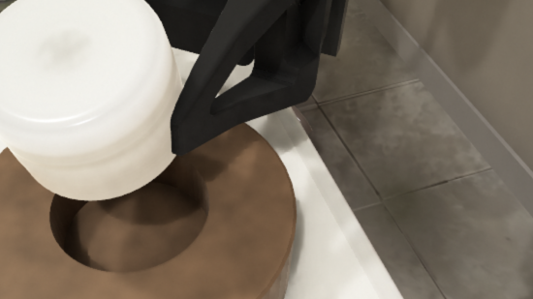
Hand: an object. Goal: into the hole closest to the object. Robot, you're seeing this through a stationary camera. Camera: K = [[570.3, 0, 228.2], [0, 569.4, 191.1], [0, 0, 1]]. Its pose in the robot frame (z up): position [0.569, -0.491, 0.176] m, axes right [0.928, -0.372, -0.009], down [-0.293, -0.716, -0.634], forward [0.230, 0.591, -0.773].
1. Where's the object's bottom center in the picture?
(103, 122)

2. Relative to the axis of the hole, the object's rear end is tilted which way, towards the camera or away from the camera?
Towards

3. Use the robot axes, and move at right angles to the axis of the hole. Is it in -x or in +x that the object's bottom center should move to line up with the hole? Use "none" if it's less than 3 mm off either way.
none

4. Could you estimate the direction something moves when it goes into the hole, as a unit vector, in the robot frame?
[0.00, 0.00, -1.00]

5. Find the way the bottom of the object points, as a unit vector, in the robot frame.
[0.17, 0.18, -0.97]

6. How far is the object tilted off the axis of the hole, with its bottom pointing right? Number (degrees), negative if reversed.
+8.9

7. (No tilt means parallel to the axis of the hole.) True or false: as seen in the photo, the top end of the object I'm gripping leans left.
True

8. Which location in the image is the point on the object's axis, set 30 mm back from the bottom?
(69, 60)

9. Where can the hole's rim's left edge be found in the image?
(49, 222)

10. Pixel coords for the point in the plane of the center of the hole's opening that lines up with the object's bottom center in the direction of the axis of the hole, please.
(120, 190)

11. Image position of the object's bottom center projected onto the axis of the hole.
(114, 136)

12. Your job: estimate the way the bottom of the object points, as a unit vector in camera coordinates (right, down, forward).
[0.10, 0.44, 0.89]

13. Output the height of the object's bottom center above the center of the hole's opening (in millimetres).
33.3 mm

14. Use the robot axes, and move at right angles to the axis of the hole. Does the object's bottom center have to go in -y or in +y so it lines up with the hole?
-y

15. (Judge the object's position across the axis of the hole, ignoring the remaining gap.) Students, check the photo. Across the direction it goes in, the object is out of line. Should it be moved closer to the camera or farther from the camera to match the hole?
Closer

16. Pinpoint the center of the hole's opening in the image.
(130, 203)
